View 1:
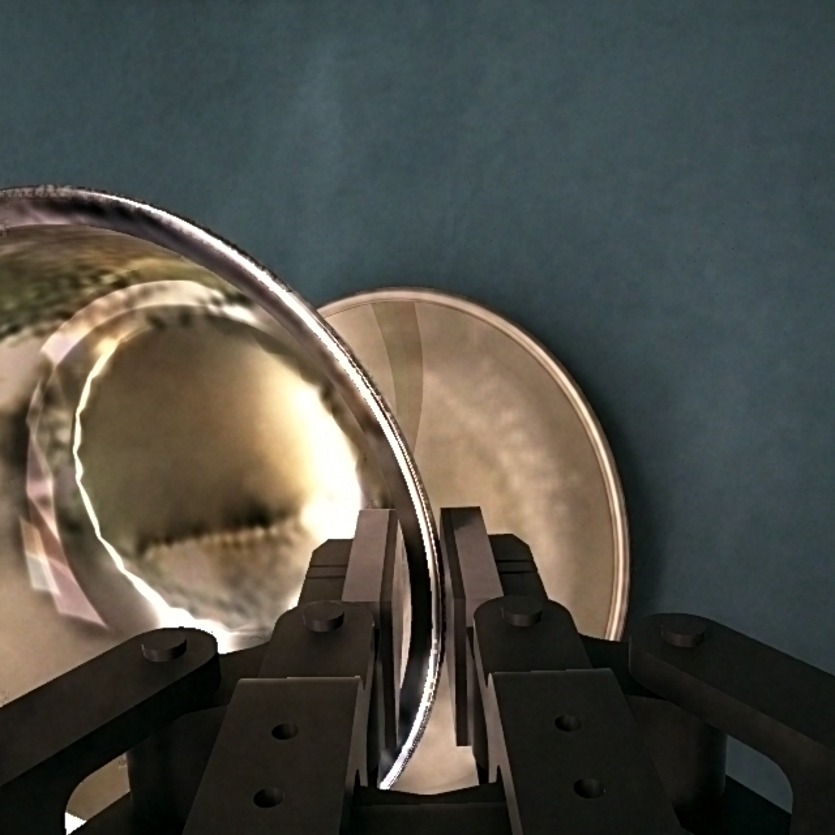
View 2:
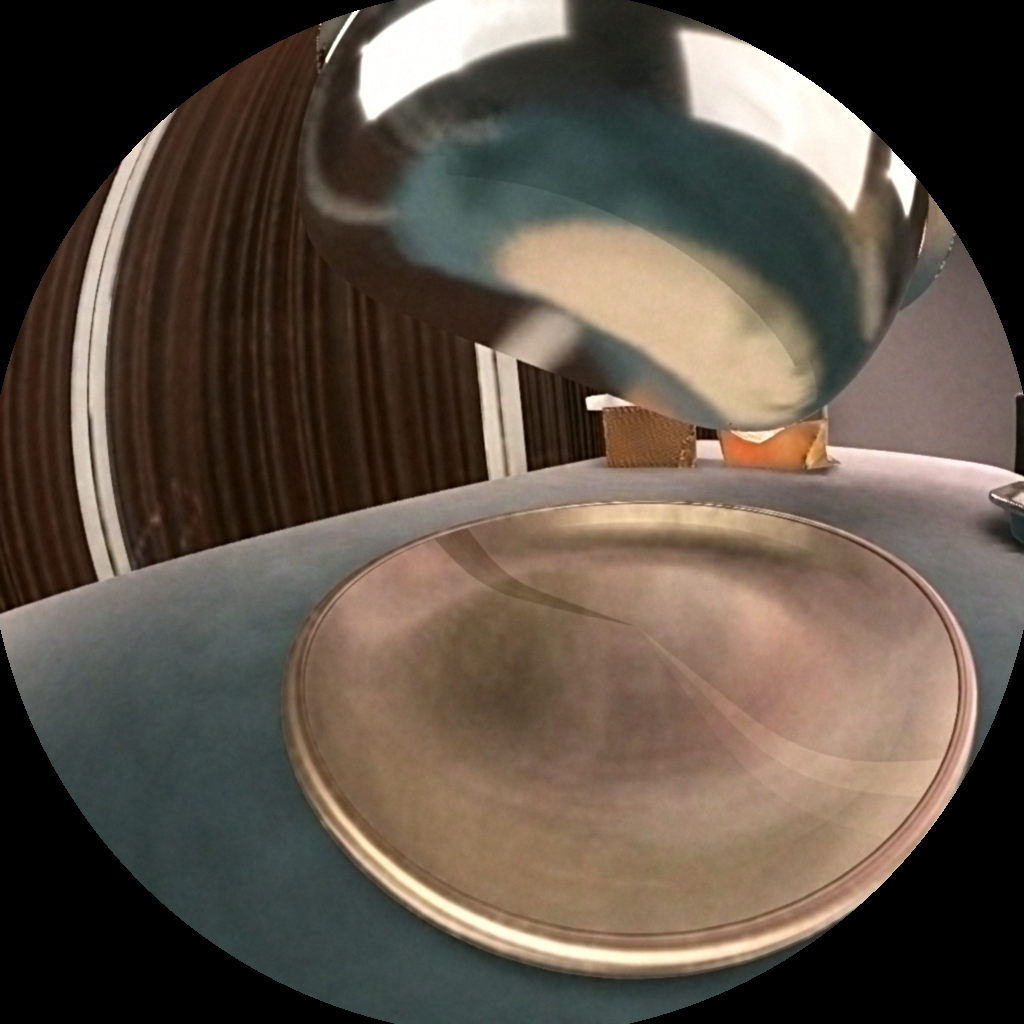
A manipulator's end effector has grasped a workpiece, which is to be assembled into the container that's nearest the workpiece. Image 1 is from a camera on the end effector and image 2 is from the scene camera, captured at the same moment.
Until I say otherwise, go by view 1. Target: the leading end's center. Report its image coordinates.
(217, 480)

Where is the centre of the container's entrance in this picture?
(365, 551)

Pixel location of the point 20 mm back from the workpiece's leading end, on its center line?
(166, 514)

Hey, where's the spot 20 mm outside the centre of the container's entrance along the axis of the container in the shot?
(315, 551)

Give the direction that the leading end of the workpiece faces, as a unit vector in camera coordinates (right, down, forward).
[0.31, -0.27, 0.91]

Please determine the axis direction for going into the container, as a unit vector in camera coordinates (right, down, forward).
[0.53, 0.13, 0.84]

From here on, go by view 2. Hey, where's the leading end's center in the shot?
(540, 351)

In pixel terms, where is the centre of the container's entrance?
(640, 569)

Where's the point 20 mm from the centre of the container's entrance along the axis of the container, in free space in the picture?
(640, 471)

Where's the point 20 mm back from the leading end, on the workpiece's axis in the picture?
(577, 262)

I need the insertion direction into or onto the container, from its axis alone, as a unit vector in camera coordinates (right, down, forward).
[0.09, 0.97, 0.23]

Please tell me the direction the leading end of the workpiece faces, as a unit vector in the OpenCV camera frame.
[-0.36, 0.88, 0.31]

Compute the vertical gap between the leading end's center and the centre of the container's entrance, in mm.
44.0

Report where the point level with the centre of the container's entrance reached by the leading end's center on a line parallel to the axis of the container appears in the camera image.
(557, 573)

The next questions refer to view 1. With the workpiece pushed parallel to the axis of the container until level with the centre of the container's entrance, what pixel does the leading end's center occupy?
(338, 493)

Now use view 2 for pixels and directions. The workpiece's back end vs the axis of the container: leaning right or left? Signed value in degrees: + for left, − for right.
-27

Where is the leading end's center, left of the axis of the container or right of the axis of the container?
Left

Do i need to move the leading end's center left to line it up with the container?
No
